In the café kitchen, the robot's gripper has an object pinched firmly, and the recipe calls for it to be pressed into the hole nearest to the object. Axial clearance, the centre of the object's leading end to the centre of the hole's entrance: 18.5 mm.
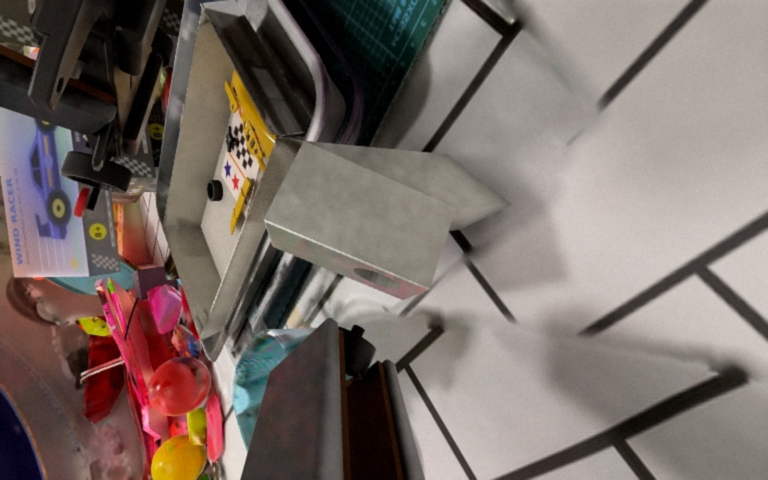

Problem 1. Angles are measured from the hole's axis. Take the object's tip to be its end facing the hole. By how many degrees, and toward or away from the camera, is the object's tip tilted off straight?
10 degrees, away from the camera.
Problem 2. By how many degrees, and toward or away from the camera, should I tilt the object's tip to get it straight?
10 degrees, toward the camera.
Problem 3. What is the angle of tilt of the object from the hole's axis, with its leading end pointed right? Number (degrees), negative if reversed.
7
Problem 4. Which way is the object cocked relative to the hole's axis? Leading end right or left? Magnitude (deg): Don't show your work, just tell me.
Right, 7°
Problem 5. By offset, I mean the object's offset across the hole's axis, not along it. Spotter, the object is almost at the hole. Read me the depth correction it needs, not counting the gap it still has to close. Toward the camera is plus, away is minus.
-8 mm
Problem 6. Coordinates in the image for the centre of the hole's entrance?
(377, 278)
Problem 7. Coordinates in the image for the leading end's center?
(359, 327)
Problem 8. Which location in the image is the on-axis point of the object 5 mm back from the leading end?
(351, 342)
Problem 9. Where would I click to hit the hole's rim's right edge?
(400, 287)
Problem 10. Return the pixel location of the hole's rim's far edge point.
(375, 283)
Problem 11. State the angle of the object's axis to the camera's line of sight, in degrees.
75°
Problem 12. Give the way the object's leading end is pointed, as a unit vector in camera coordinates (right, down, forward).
[0.43, -0.77, 0.47]
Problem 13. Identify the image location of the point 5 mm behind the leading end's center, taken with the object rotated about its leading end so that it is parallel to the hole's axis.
(353, 343)
